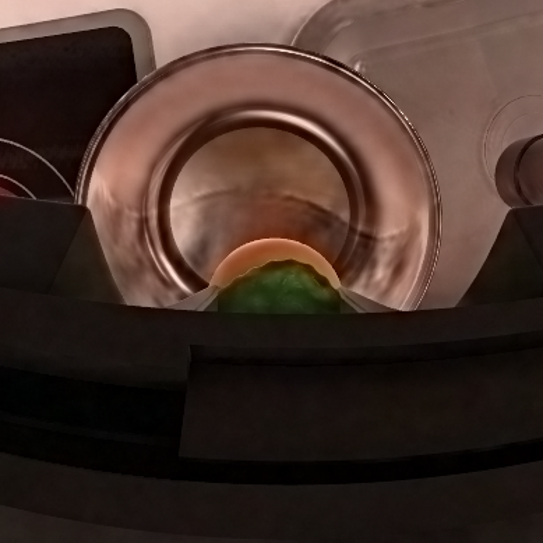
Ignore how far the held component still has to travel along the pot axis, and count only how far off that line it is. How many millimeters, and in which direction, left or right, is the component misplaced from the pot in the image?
5.6 mm, right
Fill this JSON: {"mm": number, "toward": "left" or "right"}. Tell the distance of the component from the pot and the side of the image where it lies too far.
{"mm": 5.6, "toward": "right"}
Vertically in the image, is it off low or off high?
Low
